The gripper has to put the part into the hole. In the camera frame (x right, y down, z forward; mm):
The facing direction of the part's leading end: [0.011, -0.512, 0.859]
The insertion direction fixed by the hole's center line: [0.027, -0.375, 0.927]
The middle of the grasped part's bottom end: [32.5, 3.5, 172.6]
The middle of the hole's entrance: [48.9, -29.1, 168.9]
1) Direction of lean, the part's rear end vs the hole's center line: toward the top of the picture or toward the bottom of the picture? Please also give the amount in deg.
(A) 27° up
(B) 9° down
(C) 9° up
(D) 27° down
B
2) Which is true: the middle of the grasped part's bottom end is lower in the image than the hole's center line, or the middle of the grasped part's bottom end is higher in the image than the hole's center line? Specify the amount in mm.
lower, 31.5 mm
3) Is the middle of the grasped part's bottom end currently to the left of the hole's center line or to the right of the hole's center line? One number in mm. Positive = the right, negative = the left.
-16.2
